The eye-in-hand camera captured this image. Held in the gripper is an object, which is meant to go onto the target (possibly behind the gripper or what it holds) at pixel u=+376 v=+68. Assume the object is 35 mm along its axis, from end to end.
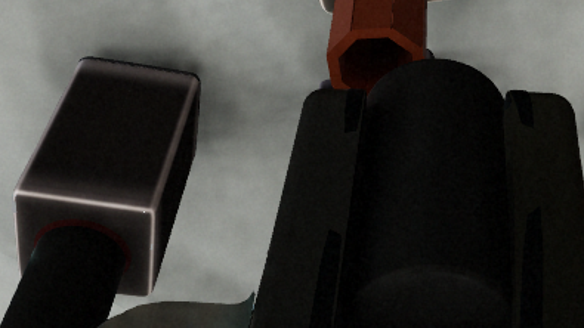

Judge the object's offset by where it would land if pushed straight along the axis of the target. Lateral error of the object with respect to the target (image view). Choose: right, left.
Right
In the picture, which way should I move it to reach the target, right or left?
left
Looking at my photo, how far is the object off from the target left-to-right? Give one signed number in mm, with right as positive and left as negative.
+7.3 mm
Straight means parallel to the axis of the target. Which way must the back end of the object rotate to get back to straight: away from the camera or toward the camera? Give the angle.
Away from the camera, 7°
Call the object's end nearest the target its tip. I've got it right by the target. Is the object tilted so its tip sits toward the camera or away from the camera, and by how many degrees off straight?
Tip away from the camera, 7°
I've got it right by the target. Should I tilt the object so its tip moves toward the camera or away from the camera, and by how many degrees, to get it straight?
Tip toward the camera, 7°
